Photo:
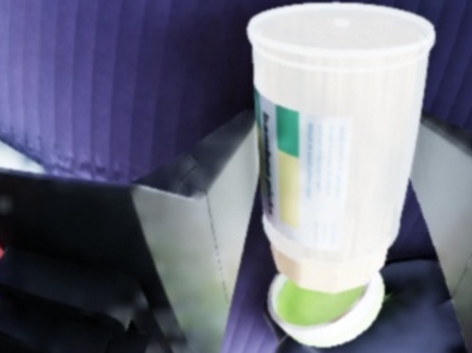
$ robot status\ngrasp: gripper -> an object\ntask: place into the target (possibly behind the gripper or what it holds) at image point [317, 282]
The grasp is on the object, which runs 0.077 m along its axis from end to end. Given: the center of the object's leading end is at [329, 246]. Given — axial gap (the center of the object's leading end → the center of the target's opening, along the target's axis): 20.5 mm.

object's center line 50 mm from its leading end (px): [338, 120]
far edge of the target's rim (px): [300, 254]
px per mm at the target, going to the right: 2.6
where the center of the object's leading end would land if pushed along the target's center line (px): [350, 278]
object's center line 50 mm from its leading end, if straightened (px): [255, 131]
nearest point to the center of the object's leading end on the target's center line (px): [294, 251]
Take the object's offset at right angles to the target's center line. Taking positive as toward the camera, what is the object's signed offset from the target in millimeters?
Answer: +8 mm
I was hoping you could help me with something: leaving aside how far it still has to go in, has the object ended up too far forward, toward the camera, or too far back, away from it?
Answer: forward
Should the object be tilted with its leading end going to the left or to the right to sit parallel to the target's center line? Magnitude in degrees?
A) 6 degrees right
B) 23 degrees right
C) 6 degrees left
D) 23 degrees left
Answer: B
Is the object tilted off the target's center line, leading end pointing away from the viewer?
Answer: yes
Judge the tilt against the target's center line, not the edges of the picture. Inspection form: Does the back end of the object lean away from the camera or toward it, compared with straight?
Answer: The back end leans 15° toward the camera.
